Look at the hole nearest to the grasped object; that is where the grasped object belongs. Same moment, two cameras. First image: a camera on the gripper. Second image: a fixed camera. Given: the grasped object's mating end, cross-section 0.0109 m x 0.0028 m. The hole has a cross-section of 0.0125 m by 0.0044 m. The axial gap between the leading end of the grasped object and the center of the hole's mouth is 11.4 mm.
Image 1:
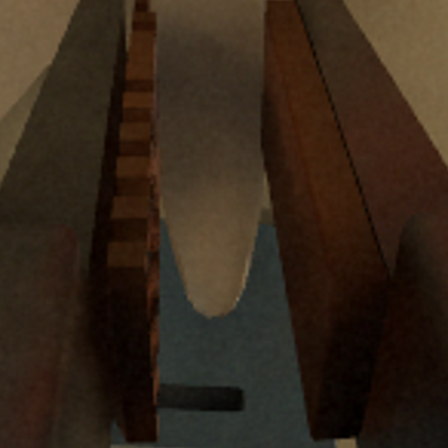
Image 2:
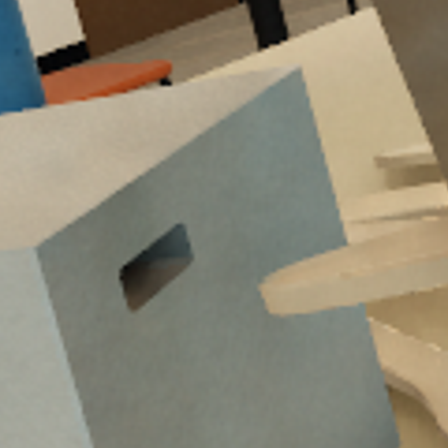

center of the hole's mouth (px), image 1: (192, 397)
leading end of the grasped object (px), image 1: (214, 310)
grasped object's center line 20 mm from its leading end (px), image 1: (211, 171)
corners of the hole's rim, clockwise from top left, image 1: (140, 382), (243, 387), (245, 412), (139, 407)
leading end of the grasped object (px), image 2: (265, 295)
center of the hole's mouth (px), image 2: (158, 265)
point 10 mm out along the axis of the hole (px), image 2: (250, 256)
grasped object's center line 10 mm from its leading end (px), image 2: (368, 269)
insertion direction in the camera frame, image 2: [-0.87, 0.19, 0.46]
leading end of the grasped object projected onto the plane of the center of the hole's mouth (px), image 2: (157, 304)
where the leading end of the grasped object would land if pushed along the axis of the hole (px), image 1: (205, 381)

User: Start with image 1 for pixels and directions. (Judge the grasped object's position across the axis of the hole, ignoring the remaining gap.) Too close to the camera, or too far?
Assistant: Too far.

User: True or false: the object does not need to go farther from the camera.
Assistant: True

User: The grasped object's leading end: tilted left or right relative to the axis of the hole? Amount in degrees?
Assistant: 6 degrees right

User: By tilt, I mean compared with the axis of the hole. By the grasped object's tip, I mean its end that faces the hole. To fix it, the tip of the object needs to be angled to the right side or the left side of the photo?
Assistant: It needs to be angled to the left side.

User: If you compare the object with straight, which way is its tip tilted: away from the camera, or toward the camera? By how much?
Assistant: Away from the camera, 7 degrees

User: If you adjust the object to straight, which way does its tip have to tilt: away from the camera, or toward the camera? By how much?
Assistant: Toward the camera, 7 degrees
